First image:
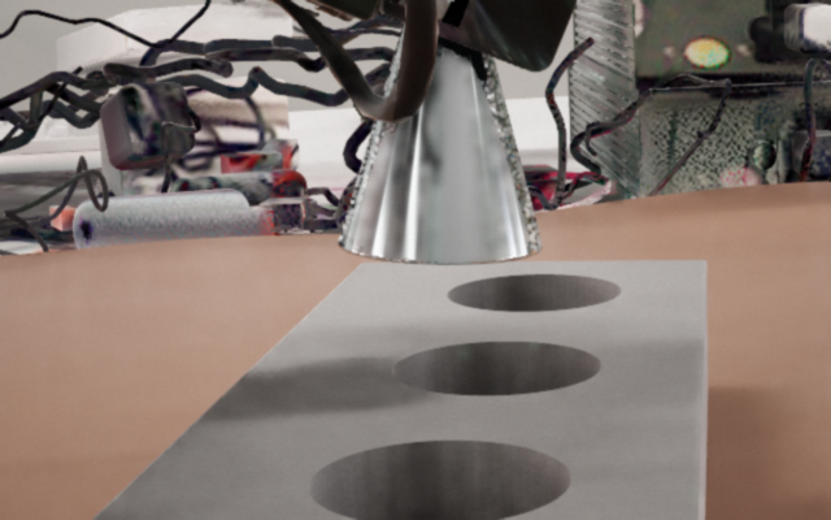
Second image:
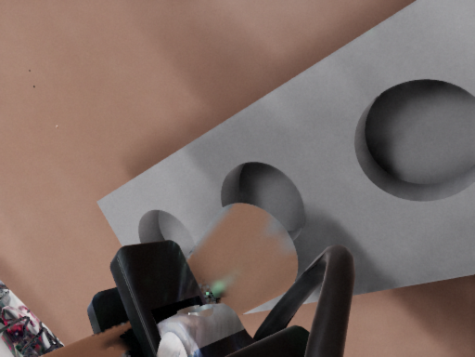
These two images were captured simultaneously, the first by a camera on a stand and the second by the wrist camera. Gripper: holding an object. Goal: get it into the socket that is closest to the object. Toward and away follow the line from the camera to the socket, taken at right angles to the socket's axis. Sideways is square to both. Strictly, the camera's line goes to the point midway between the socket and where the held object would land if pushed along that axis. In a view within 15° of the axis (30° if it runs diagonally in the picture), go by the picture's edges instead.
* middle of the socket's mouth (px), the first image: (496, 366)
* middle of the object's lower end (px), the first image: (440, 246)
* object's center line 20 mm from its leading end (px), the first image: (442, 153)
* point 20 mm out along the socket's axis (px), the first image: (493, 277)
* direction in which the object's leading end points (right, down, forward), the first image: [-0.02, 0.98, 0.18]
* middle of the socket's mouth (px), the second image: (260, 206)
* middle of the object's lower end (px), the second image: (250, 251)
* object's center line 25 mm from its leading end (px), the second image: (216, 281)
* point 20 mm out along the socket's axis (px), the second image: (240, 224)
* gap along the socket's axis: 27.7 mm
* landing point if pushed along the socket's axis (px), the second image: (277, 222)
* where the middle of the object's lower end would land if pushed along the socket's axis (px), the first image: (445, 371)

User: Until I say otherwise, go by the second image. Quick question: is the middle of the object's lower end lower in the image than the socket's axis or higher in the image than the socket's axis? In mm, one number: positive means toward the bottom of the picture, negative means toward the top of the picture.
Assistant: +11.4

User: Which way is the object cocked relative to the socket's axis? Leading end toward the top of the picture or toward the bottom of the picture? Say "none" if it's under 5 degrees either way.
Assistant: none

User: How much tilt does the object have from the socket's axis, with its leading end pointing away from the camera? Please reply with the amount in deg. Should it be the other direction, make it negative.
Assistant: 0
